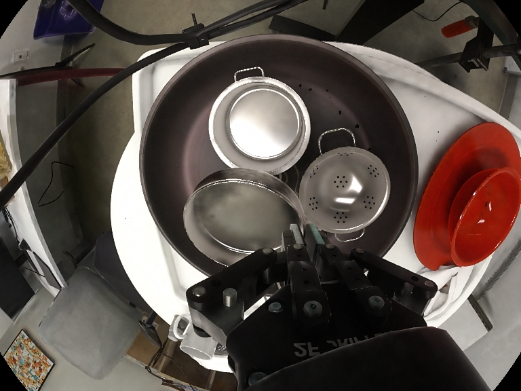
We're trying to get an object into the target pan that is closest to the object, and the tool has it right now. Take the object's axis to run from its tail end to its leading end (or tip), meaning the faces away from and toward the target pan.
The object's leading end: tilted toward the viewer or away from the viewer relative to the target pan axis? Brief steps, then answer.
Leading end at (246, 216)
30 mm back along its center line: (239, 242)
If it were straight, that would be at (237, 238)
The difference has a component of 3.5 px away from the viewer
At about 1.0 px/mm, that's 3.5 / 1.0 = 3.5 mm
Its tail end leans asin(3.5 / 30) = 7° that way, so its leading end points toward the viewer
So: toward

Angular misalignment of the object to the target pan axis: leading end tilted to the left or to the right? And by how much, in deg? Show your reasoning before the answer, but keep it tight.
Leading end at (246, 216)
30 mm back along its center line: (239, 242)
If it were straight, that would be at (237, 238)
The difference has a component of 3.5 px to the right
At about 1.35 px/mm, that's 3.5 / 1.35 = 2.6 mm
Its tail end leans asin(2.6 / 30) = 5° that way, so its leading end points to the left
So: 5° left

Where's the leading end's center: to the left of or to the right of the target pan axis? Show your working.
Leading end at (246, 216), target pan at (269, 201)
Gap along the axis ≈ 34.1 mm
Pushed straight in, it lands at (253, 198)
Its miss has a component of 16.1 px to the left
Scale that way ≈ 1.02 px/mm
Offset = 16.1 / 1.02 = 15.8 mm
So: left
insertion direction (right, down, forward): [0.16, -0.44, 0.88]
